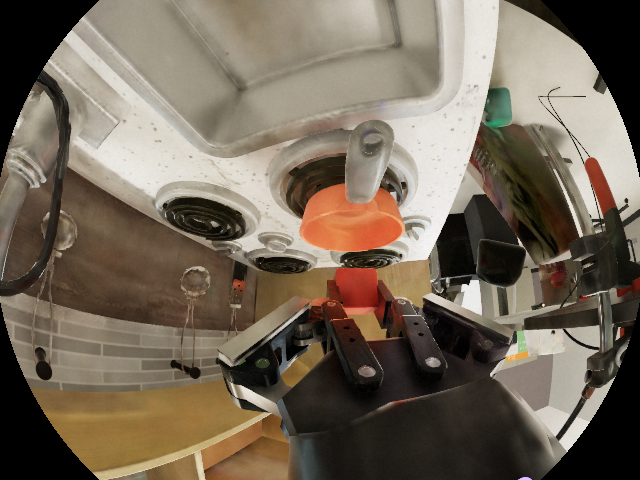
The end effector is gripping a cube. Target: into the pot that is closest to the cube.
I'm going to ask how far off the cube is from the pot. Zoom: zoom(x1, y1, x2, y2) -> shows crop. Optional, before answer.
zoom(270, 190, 450, 370)
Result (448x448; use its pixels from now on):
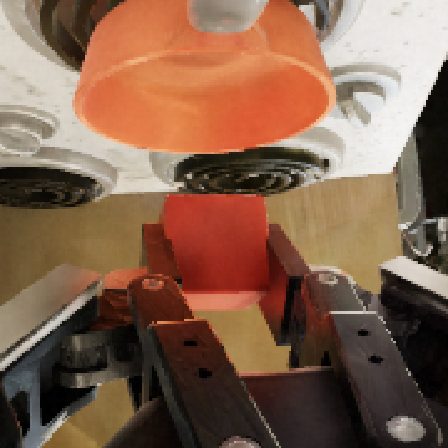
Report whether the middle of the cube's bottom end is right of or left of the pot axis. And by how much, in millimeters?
0 mm
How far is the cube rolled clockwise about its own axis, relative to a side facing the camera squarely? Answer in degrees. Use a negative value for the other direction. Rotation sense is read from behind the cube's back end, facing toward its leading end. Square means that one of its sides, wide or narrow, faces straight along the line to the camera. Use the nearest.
+11
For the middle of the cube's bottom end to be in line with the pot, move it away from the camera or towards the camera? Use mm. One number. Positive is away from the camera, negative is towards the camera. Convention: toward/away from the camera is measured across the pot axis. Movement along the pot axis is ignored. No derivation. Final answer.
+4
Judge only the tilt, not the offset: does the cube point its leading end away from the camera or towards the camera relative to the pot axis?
Away
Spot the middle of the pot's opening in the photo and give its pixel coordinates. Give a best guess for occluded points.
[205, 112]
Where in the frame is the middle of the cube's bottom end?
[207, 210]
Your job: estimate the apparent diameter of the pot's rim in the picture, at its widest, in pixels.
246 px
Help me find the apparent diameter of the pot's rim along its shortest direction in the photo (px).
97 px
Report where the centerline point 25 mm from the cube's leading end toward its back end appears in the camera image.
[211, 289]
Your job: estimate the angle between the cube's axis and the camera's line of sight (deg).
70 degrees
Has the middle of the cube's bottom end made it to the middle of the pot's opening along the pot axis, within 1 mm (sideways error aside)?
No
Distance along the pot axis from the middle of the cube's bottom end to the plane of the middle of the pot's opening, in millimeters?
35 mm
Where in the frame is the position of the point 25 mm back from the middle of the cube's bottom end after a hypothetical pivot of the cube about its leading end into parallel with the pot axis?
[208, 291]
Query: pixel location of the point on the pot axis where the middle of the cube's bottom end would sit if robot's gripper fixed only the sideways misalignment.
[208, 213]
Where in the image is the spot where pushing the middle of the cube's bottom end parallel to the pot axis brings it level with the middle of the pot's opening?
[204, 107]
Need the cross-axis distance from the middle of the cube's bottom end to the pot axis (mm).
4 mm
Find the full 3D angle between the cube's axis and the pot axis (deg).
8 degrees
